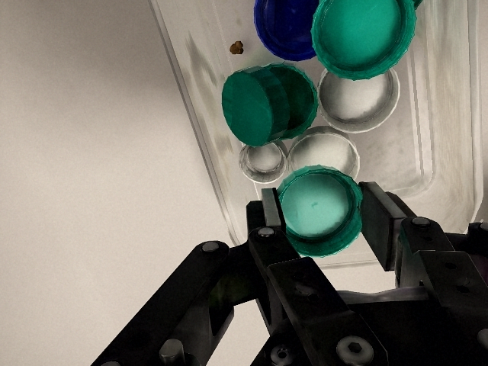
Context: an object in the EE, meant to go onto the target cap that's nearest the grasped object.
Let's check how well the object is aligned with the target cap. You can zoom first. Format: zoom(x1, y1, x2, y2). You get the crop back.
zoom(220, 130, 400, 310)
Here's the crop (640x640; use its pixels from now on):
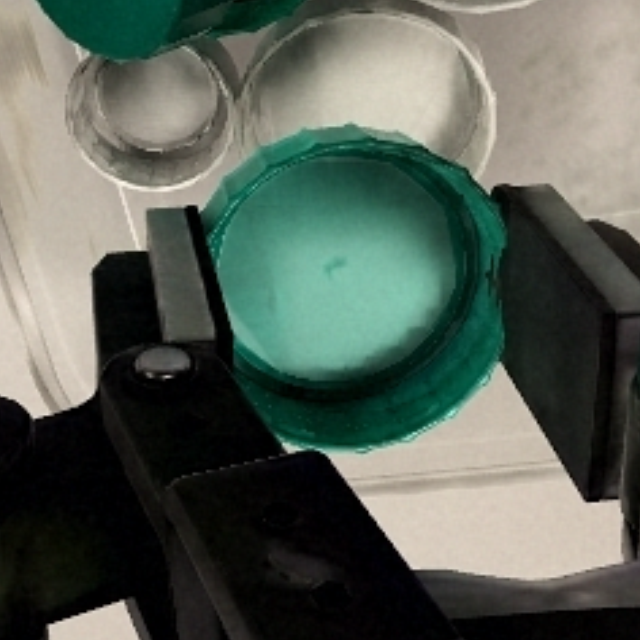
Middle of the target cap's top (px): (363, 128)
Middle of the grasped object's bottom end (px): (335, 269)
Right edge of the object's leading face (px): (489, 261)
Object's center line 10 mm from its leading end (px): (350, 296)
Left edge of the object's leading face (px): (181, 276)
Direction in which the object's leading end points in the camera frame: [-0.01, -0.28, 0.96]
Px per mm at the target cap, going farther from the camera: 5.8
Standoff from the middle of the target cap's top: 40 mm
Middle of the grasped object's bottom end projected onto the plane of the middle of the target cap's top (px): (338, 140)
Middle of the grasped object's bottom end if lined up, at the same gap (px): (364, 256)
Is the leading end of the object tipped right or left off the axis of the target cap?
Left
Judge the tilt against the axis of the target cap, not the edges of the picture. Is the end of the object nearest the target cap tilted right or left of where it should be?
left
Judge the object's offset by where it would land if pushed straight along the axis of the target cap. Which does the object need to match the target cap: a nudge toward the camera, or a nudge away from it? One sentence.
It needs a nudge toward the camera.
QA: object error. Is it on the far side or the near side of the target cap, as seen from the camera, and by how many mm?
Far side, 2 mm
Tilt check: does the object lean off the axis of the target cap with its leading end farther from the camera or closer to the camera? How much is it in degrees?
11° farther
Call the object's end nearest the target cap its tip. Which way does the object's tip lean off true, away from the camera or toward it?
Away
